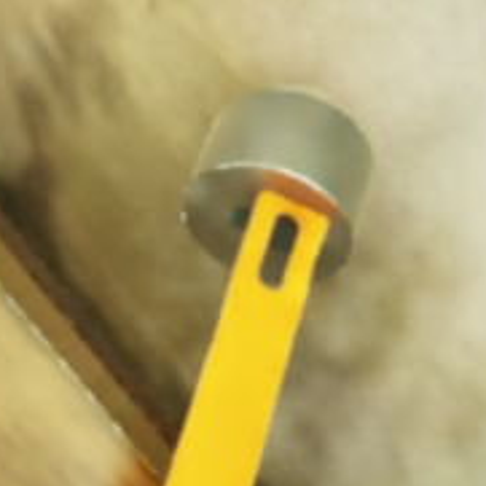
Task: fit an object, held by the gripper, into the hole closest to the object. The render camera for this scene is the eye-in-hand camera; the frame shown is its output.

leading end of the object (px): (294, 206)
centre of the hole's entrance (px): (265, 231)
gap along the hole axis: 1.0 mm
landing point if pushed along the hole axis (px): (295, 203)

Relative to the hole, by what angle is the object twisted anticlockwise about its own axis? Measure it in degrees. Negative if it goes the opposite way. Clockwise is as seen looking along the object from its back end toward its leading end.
6

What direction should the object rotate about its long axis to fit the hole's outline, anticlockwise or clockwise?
clockwise

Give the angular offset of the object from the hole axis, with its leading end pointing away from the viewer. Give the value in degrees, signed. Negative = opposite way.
1

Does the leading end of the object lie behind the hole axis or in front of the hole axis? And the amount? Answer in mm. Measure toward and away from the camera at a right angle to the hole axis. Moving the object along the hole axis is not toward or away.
16.6 mm in front

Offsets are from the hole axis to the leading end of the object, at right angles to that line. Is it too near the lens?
Yes

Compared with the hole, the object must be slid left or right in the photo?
Left

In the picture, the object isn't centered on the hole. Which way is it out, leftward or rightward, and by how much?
Rightward, 5.8 mm
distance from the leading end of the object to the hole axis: 17.6 mm
